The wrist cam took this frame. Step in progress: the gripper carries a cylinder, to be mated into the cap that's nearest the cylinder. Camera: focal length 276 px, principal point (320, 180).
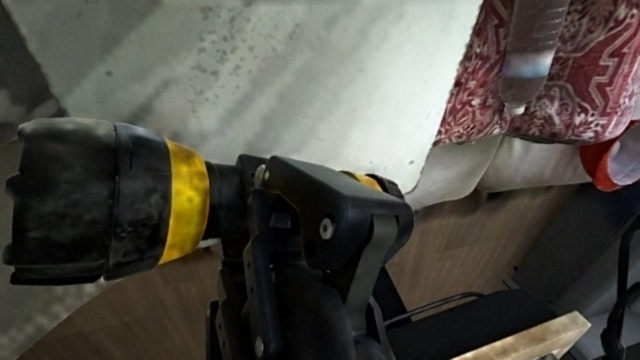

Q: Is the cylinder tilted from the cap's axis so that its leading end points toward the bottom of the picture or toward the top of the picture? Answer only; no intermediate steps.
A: Up

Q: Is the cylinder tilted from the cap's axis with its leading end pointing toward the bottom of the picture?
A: No

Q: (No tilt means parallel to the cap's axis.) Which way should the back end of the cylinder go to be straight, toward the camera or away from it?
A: Away from the camera, by 3°.

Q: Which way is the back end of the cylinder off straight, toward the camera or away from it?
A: Toward the camera, by 3°.

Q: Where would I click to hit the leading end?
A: (362, 202)

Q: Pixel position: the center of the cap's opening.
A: (366, 203)

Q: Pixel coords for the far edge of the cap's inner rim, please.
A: (347, 200)

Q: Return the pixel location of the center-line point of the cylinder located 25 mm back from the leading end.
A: (341, 202)

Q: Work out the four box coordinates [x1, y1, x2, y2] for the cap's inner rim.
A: [347, 176, 388, 230]

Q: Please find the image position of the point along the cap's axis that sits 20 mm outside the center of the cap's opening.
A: (350, 200)

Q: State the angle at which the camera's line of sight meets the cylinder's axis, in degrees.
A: 40

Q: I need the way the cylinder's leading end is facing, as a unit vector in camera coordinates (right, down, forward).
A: [0.75, 0.06, 0.65]

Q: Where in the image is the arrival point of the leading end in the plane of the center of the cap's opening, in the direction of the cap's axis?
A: (368, 203)

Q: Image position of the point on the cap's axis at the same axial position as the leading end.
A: (359, 202)

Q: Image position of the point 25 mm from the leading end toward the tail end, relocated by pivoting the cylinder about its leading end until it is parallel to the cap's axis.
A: (340, 199)
